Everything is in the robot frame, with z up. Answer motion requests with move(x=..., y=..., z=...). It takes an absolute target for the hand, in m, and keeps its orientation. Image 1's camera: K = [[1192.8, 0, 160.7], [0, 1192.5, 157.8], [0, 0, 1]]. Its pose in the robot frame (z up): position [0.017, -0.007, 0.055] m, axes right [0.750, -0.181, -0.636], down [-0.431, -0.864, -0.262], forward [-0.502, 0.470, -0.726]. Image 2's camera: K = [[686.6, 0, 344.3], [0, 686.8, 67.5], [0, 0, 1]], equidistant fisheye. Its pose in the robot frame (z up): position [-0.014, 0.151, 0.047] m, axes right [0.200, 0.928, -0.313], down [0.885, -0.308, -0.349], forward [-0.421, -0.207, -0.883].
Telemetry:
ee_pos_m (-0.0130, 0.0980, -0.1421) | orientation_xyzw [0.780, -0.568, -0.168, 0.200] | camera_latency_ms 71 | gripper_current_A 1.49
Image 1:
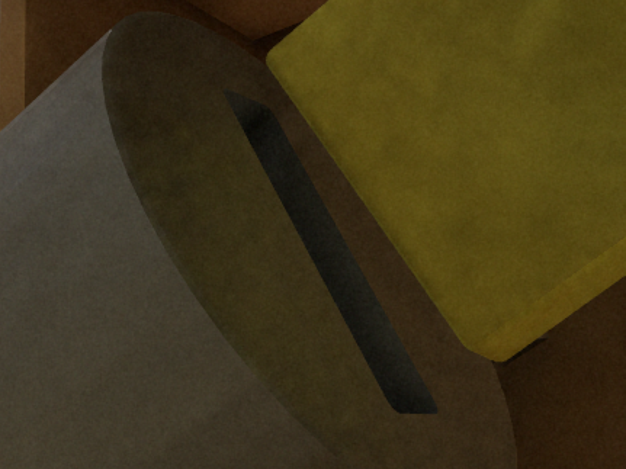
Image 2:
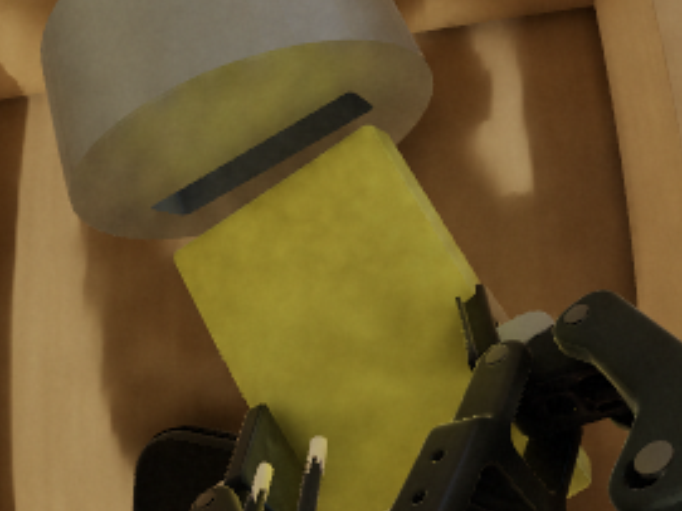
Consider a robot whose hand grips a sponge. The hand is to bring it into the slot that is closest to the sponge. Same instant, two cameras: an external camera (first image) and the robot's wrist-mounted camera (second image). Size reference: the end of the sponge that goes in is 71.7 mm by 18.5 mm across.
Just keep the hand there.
move(x=-0.0130, y=0.0980, z=-0.1421)
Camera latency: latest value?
71 ms
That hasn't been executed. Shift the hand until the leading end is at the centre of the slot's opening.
move(x=-0.0242, y=0.0949, z=-0.1418)
